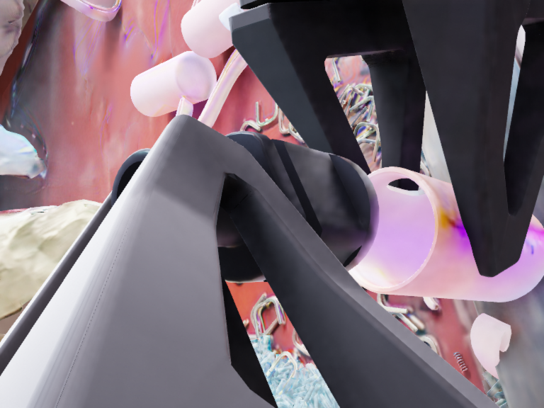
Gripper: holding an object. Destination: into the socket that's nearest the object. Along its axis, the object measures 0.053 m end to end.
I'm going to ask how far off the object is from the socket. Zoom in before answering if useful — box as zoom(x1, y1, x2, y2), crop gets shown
zoom(220, 140, 480, 400)
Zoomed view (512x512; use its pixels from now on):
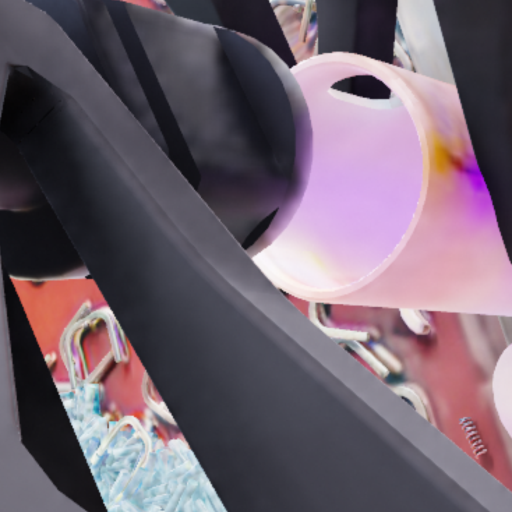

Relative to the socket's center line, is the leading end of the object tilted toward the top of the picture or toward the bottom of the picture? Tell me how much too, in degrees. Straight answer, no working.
up, 3 degrees

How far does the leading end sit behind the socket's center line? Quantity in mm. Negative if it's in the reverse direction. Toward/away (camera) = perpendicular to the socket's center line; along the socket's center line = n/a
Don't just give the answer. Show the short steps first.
Leading end at x=207, y=148, socket at x=321, y=175
Gap along the axis ≈ 19.1 mm
Pushed straight in, it lands at x=312, y=169
Its miss has a component of 10.1 px away from the viewer
Scale that way ≈ 6.4 px/mm
Offset = 10.1 / 6.4 = 1.6 mm
=> 1.6

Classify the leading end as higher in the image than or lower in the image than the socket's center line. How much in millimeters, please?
higher, 0.5 mm

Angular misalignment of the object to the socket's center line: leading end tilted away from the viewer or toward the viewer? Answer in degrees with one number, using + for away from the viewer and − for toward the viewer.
13

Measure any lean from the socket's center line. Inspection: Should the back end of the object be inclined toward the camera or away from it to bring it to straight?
The back end should be inclined 13° away from the camera.
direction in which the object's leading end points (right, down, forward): [0.60, 0.07, 0.79]
